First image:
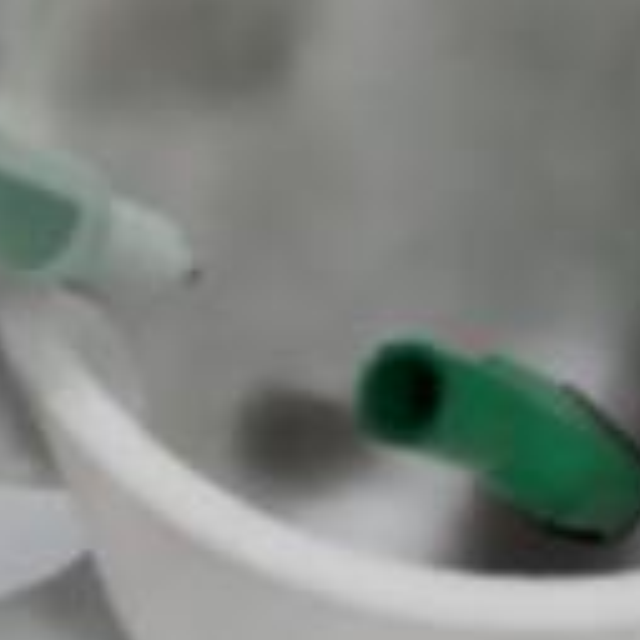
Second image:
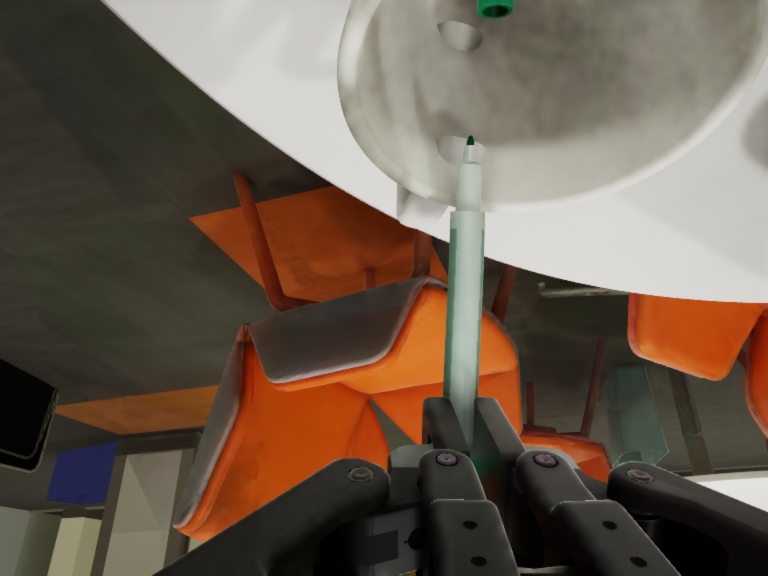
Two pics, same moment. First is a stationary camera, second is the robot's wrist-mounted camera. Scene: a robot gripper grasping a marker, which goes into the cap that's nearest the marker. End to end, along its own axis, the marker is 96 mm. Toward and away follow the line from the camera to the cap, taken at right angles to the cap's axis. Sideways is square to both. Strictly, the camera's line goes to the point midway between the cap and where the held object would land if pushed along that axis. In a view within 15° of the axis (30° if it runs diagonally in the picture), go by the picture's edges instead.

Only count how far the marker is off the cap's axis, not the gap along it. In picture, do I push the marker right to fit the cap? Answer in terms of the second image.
Yes
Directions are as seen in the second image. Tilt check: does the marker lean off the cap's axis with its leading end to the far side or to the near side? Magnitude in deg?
near side, 1°
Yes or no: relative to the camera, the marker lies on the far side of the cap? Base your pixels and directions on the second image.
No
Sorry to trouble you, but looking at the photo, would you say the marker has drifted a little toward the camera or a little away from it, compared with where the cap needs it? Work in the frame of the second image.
toward
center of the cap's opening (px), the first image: (403, 392)
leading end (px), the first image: (193, 274)
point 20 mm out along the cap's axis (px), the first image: (308, 355)
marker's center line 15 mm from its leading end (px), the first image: (100, 238)
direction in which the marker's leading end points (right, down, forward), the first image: [0.37, 0.13, 0.92]
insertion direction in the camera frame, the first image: [0.35, 0.14, 0.92]
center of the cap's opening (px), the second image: (495, 11)
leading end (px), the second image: (470, 135)
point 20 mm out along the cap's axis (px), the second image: (492, 84)
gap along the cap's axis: 0.0343 m
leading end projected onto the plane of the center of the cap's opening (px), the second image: (474, 10)
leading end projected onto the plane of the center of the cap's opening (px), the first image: (367, 346)
